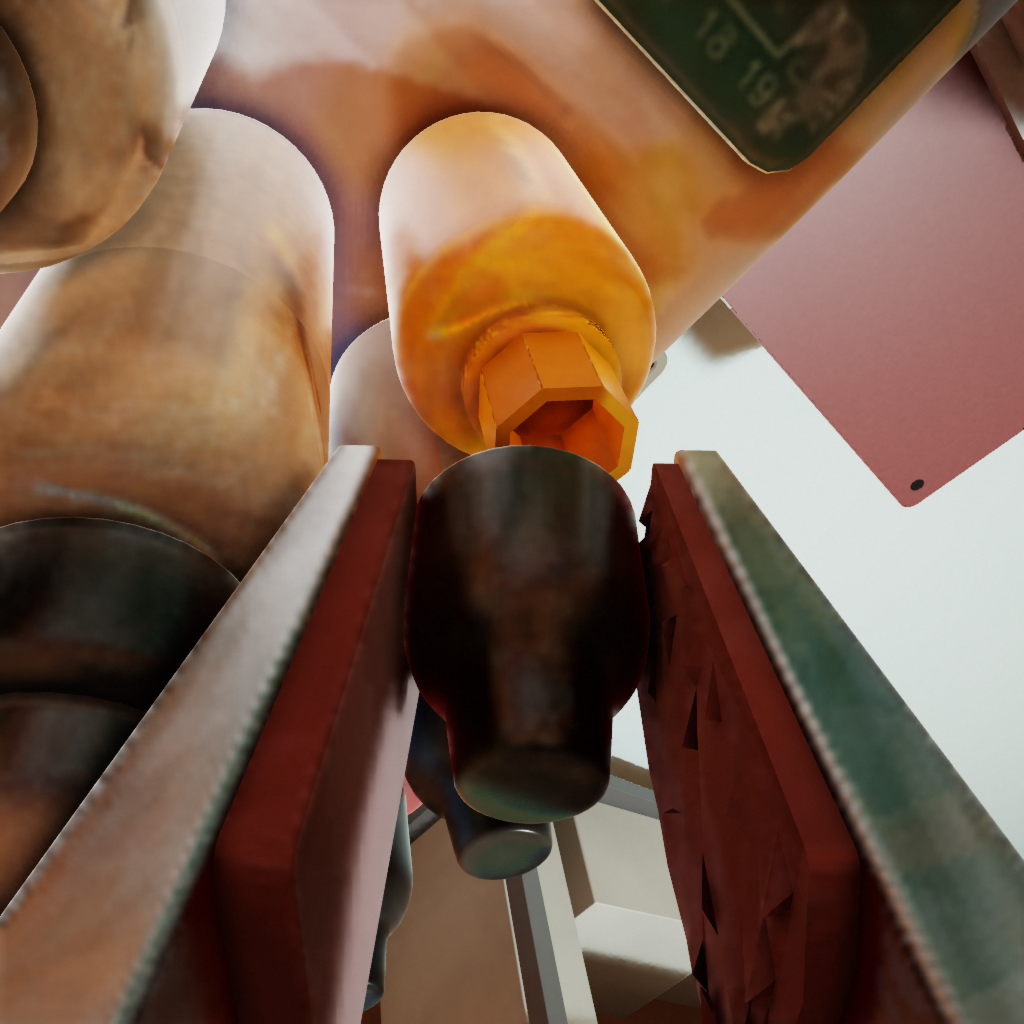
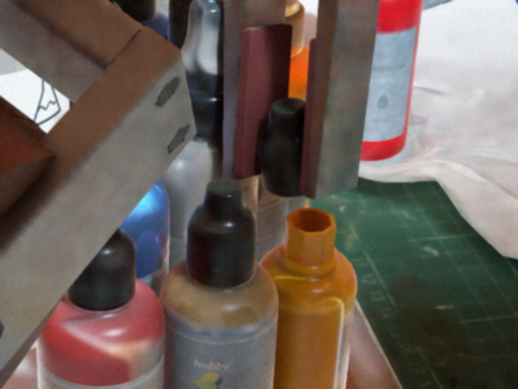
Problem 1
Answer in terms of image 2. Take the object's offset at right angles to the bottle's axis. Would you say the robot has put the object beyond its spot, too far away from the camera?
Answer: Yes
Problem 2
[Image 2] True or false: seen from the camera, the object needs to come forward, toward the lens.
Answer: True
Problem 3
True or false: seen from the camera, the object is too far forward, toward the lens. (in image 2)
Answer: False
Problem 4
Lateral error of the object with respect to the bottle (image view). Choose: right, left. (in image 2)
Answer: Left
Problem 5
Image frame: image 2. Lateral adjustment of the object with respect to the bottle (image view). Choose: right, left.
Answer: Right
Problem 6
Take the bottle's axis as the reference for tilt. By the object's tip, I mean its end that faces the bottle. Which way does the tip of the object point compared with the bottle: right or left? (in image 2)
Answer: Right
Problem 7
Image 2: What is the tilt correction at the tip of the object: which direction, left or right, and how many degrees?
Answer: Left, 10°
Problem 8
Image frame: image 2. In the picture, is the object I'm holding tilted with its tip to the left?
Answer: No
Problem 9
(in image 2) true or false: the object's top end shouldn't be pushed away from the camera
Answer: true
